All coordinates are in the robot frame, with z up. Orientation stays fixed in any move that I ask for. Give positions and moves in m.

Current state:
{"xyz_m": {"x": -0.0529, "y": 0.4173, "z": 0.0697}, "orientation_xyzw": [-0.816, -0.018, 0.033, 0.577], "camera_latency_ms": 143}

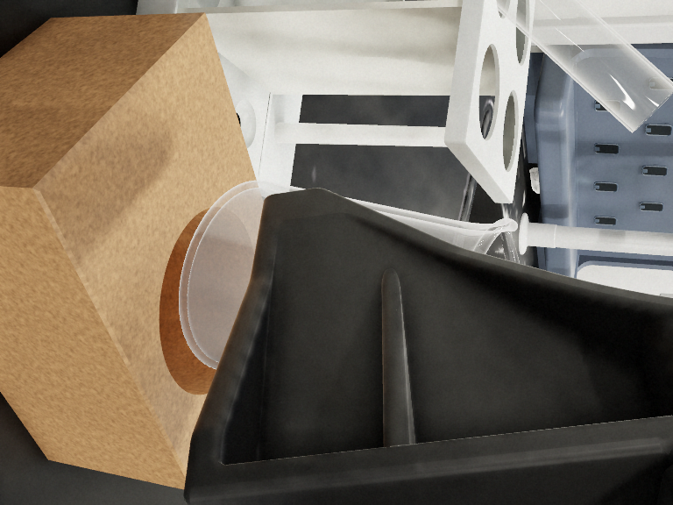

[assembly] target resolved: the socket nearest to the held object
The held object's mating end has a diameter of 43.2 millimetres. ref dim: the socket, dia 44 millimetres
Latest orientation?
[-0.816, -0.018, 0.033, 0.577]
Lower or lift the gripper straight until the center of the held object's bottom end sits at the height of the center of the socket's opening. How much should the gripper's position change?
{"x": 0.0000, "y": 0.0000, "z": -0.0071}
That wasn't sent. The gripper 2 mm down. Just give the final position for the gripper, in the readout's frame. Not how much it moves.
{"x": -0.0529, "y": 0.4173, "z": 0.0677}
